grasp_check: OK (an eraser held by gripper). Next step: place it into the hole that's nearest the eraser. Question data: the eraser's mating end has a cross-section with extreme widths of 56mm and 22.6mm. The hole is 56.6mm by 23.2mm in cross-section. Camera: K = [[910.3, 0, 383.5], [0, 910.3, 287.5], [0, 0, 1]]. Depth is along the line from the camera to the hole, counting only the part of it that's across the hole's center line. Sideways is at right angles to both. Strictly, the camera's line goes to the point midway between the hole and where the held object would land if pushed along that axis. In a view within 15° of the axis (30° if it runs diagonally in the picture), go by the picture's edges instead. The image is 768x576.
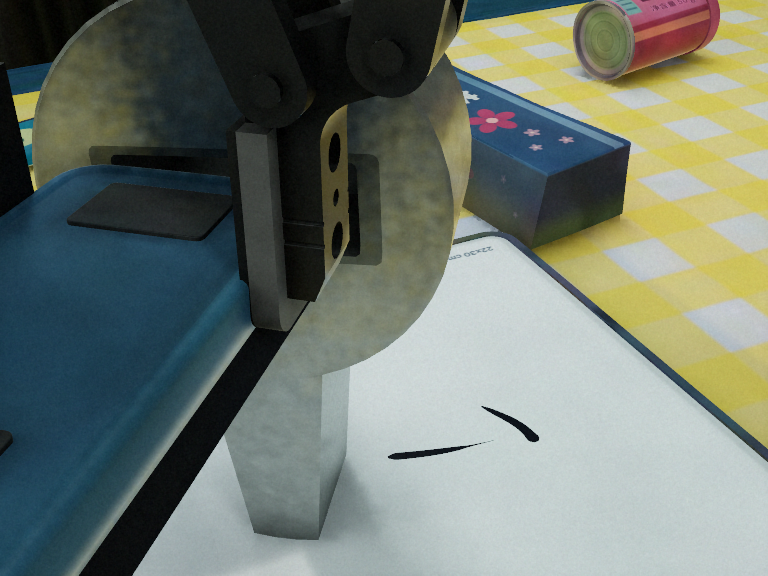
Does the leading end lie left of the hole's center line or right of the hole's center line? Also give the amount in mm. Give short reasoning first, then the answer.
Leading end at [202, 219], hole at [236, 205]
Gap along the axis ≈ 11.0 mm
Pushed straight in, it lands at [219, 196]
Its miss has a component of 18.9 px left
Scale that way ≈ 4.54 px/mm
Offset = 18.9 / 4.54 = 4.2 mm
Final answer: Left, 4.2 mm

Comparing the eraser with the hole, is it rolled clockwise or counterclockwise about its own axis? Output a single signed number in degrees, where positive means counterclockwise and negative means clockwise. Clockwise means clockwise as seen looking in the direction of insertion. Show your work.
Across its leading end, its midline runs from [108, 207] to [302, 231]
Matched to the hole, that would run from [108, 210] to [301, 227]
So it's rolled about 2° clockwise
Final answer: -2

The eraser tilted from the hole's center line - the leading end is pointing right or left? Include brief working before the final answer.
Leading end at [202, 219]
50 mm back along its center line: [75, 348]
If it were straight, that would be at [98, 355]
The difference has a component of 23.5 px left
At about 6.08 px/mm, that's 23.5 / 6.08 = 3.9 mm
Its rear end leans asin(3.9 / 50) = 4° that way, so its leading end points right
Final answer: Right
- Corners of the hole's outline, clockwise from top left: [109, 153], [355, 162], [362, 257], [129, 244]
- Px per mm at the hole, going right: 4.5
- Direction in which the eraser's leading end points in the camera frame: [0.27, -0.50, 0.83]
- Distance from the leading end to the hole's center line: 4.2 mm
